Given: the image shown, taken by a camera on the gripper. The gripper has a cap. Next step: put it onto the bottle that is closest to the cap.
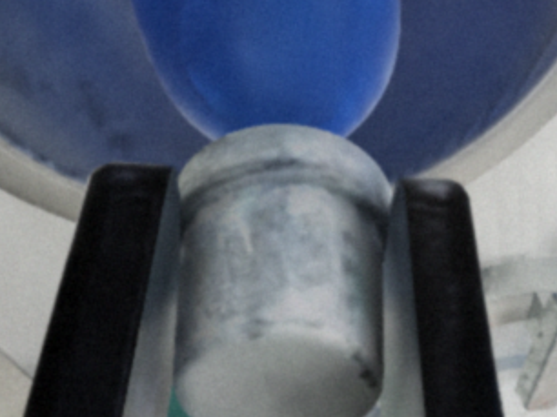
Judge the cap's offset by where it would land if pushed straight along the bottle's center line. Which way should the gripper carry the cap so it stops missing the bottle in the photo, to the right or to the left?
It should carry it to the right.

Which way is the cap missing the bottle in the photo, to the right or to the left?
It's missing it to the left.

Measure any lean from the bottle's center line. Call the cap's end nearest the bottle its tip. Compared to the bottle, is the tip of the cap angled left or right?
Right.

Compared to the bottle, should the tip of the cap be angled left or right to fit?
Left.

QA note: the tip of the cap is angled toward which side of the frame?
Right

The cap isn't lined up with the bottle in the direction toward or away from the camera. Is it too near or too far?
Too far
